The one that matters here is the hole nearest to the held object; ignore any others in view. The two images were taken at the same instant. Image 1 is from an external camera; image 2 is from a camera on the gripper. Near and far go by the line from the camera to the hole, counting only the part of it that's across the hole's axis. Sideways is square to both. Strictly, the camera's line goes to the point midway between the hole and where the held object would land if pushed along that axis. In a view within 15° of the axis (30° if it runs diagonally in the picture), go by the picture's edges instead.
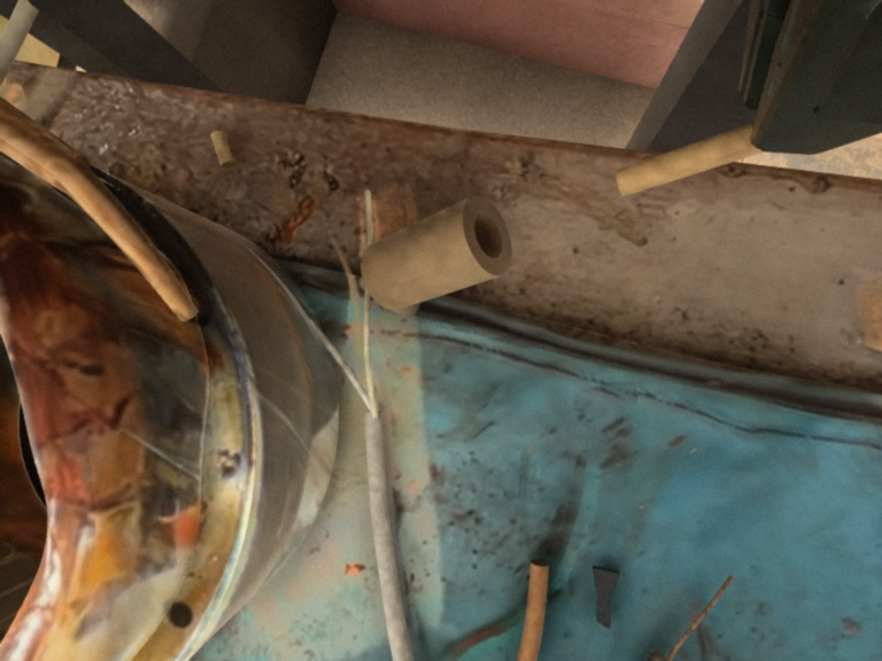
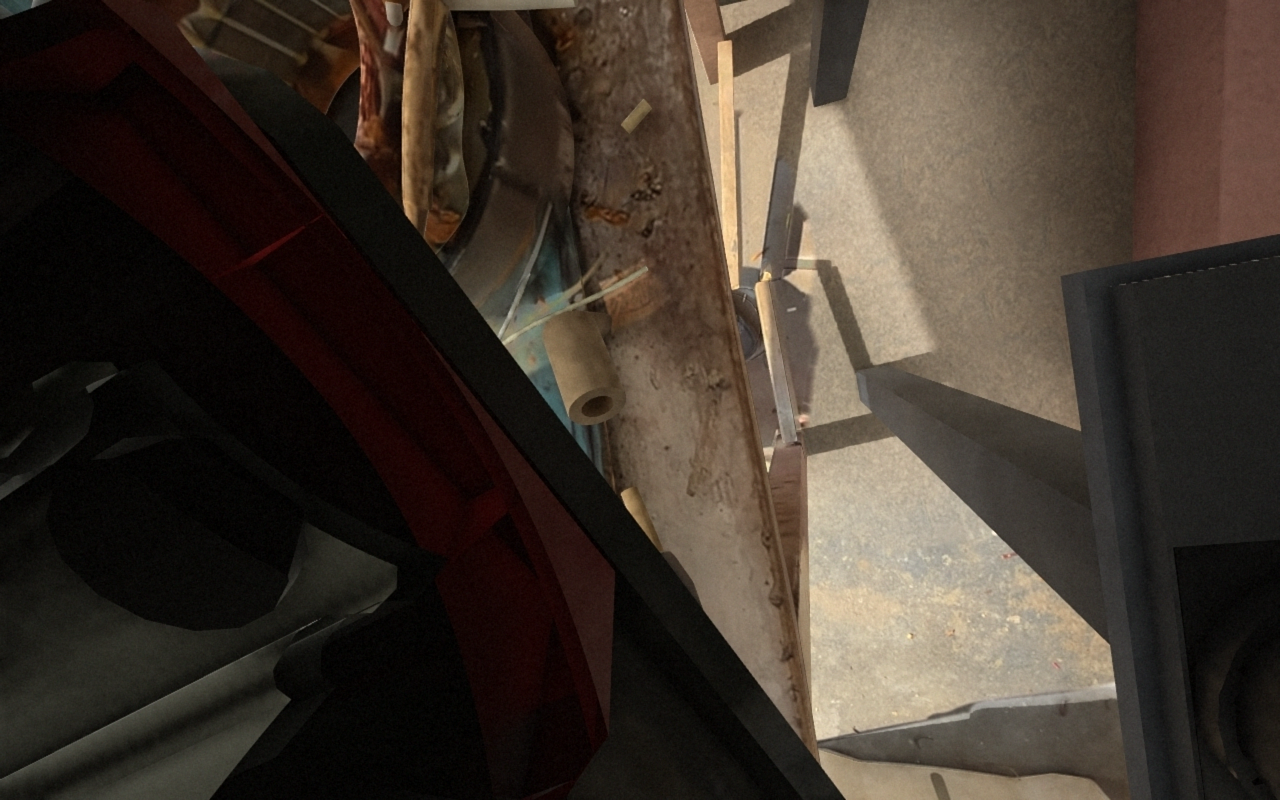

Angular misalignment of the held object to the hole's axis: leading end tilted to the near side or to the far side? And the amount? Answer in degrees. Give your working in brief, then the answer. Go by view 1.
If it were straight, the held object would be seen about 74° from end-on
It's seen about 81° from end-on
Its tail end leans 81 - 74 = 7° to the far side, so its leading end points to the near side
So: 7° to the near side

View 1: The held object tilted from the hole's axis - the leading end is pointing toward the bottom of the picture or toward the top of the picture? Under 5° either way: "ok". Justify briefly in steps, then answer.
Leading end at [619, 183]
10 mm back along its center line: [684, 162]
If it were straight, that would be at [682, 158]
The difference has a component of 4.0 px toward the bottom of the picture
At about 6.41 px/mm, that's 4.0 / 6.41 = 0.6 mm
Its tail end leans asin(0.6 / 10) = 3° that way, so its leading end points toward the top of the picture
So: ok
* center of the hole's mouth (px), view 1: [488, 235]
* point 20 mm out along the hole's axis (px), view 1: [579, 199]
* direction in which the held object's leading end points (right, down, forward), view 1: [-0.83, 0.18, 0.53]
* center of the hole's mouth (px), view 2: [597, 406]
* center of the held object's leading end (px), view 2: [629, 490]
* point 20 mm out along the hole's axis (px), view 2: [620, 466]
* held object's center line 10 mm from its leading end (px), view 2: [644, 527]
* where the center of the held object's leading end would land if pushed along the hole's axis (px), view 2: [597, 406]
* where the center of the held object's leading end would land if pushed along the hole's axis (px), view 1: [488, 235]
